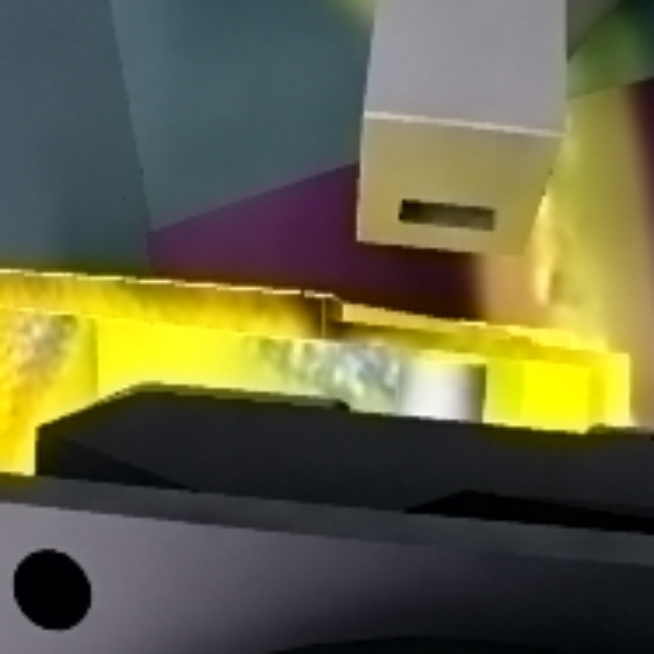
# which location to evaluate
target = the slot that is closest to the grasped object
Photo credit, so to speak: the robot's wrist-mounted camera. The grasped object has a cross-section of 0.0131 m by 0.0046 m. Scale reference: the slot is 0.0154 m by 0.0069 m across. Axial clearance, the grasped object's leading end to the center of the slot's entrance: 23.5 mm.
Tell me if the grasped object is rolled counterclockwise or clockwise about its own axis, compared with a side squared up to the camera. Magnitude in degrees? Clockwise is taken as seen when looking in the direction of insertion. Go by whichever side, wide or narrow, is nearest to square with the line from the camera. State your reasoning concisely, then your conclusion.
Across its leading end, its midline runs from (399, 362) to (487, 369)
Square to the camera, that would run from (399, 362) to (487, 370)
So it's rolled about 1° counterclockwise
So: 1° counterclockwise

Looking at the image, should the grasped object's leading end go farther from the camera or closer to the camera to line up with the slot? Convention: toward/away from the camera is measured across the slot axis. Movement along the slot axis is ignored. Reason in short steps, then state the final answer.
Leading end at (443, 366), slot at (449, 215)
Gap along the axis ≈ 23.5 mm
Pushed straight in, it lands at (452, 229)
Its miss has a component of 13.2 px farther from the camera
Scale that way ≈ 3.27 px/mm
Offset = 13.2 / 3.27 = 4.0 mm
So: Closer
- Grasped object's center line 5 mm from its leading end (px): (440, 398)
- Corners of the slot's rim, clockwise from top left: (400, 199), (502, 209), (496, 231), (398, 222)
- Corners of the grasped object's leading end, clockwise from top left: (399, 358), (488, 365), (486, 374), (400, 367)
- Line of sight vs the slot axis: 59°
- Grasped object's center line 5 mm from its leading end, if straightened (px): (441, 397)
